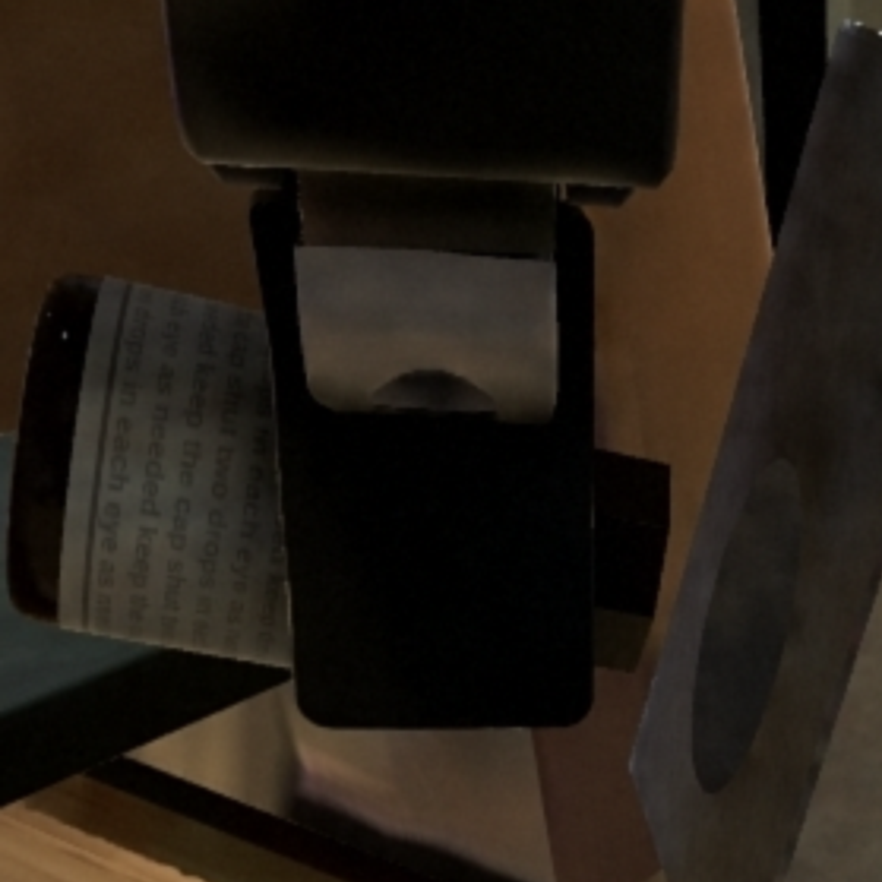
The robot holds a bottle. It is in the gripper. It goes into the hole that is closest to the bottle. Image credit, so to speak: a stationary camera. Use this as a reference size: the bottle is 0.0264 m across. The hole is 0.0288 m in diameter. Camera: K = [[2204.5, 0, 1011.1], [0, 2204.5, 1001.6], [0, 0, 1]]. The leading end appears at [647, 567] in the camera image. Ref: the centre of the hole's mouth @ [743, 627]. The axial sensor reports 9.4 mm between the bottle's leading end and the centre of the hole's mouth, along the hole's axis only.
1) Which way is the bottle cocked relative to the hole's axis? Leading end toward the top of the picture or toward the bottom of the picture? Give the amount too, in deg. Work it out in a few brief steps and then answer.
Leading end at [647, 567]
30 mm back along its center line: [266, 490]
If it were straight, that would be at [270, 471]
The difference has a component of 19.7 px toward the bottom of the picture
At about 13.07 px/mm, that's 19.7 / 13.07 = 1.5 mm
Its rear end leans asin(1.5 / 30) = 3° that way, so its leading end points toward the top of the picture
Answer: up, 3 degrees
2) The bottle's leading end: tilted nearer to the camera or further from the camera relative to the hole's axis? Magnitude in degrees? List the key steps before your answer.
If it were straight, the bottle would be seen about 79° from end-on
It's seen about 80° from end-on
Its rear end leans 80 - 79 = 1° further from the camera, so its leading end points nearer to the camera
Answer: nearer, 1 degree
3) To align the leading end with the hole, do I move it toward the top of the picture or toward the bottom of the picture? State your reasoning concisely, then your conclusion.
Leading end at [647, 567], hole at [743, 627]
Gap along the axis ≈ 9.4 mm
Pushed straight in, it lands at [755, 595]
Its miss has a component of 33.9 px toward the top of the picture
Scale that way ≈ 11.95 px/mm
Offset = 33.9 / 11.95 = 2.8 mm
Answer: down
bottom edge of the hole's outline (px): [705, 792]
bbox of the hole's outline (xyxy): [691, 458, 801, 793]
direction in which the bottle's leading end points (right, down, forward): [0.93, 0.13, 0.35]
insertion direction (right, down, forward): [0.91, 0.17, 0.38]
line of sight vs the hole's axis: 76 degrees
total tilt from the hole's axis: 3 degrees
